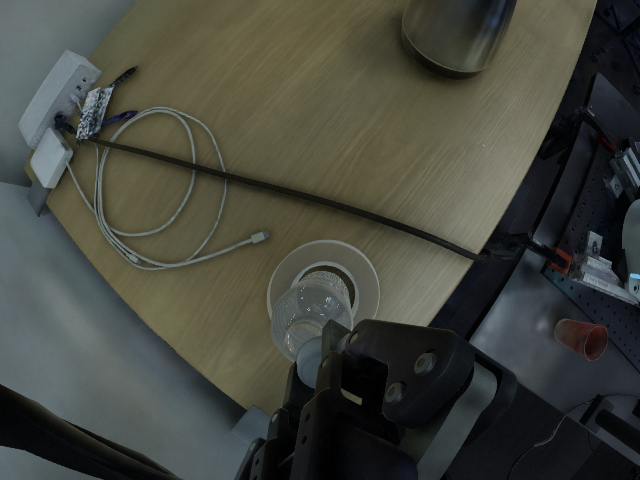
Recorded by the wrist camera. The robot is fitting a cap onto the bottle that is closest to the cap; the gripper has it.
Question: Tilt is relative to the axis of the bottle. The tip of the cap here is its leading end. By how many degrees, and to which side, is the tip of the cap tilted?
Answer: 9.0° to the left

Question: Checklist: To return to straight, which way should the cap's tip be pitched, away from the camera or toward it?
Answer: The tip should be pitched 14.0° away from the camera.

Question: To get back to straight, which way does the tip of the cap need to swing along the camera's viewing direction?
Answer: Away from the camera

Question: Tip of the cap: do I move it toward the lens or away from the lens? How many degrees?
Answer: Away from the lens, 14.0°

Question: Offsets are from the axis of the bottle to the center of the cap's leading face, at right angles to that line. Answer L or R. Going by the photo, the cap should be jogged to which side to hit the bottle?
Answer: L

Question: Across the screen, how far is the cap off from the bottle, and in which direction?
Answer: 13 mm to the right

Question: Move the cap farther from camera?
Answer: Yes

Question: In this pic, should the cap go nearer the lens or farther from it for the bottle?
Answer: Farther
